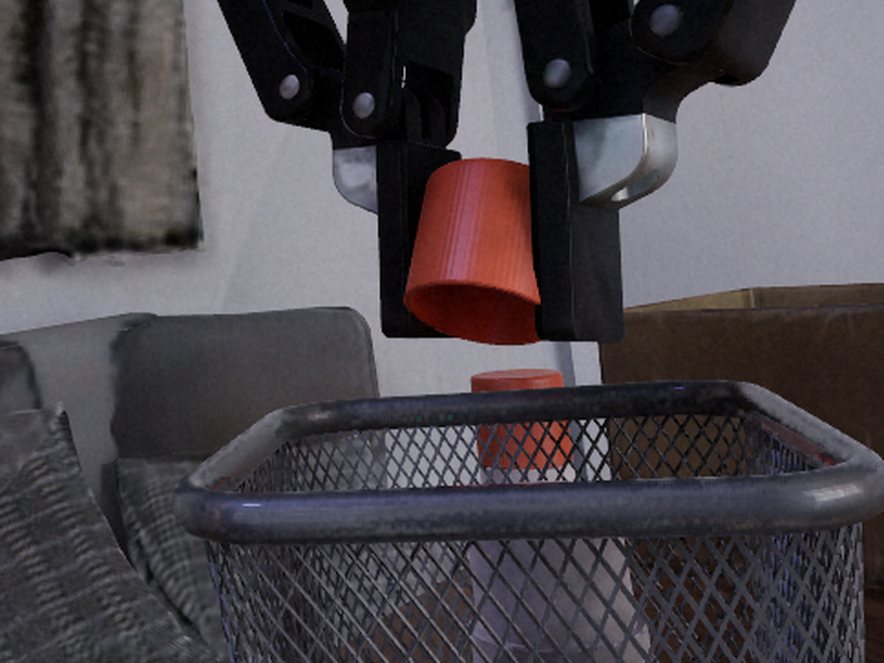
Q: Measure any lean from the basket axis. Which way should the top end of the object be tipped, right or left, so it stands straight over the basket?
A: It should be tipped left.
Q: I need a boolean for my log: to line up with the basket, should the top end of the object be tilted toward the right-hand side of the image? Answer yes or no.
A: no
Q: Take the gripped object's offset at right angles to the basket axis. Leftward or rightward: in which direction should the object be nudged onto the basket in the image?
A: Rightward
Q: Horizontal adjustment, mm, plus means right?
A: 0.7 mm
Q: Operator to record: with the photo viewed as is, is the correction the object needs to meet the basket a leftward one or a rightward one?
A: Rightward
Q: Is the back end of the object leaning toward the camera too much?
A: No
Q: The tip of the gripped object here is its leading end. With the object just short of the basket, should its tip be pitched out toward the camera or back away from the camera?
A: Back away from the camera
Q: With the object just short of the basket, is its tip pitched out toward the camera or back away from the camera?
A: Out toward the camera
